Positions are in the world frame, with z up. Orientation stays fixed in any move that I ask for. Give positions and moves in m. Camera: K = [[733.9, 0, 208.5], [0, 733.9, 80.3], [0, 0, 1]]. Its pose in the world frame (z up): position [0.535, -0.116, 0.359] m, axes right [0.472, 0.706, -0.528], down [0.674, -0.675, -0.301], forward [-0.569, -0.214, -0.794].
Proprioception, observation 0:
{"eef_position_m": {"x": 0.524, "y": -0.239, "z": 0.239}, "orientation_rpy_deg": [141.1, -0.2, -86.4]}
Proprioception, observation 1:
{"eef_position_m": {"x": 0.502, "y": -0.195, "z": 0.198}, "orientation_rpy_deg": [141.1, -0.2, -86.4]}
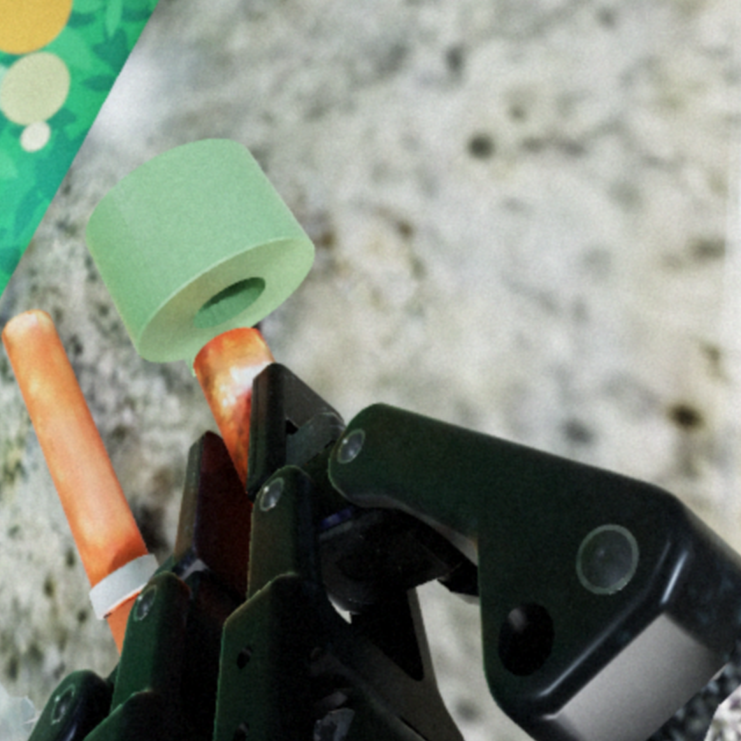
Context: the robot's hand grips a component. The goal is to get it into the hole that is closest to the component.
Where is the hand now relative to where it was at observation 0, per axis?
{"x": -0.022, "y": 0.044, "z": -0.041}
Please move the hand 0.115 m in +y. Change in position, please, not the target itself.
{"x": 0.000, "y": 0.115, "z": 0.000}
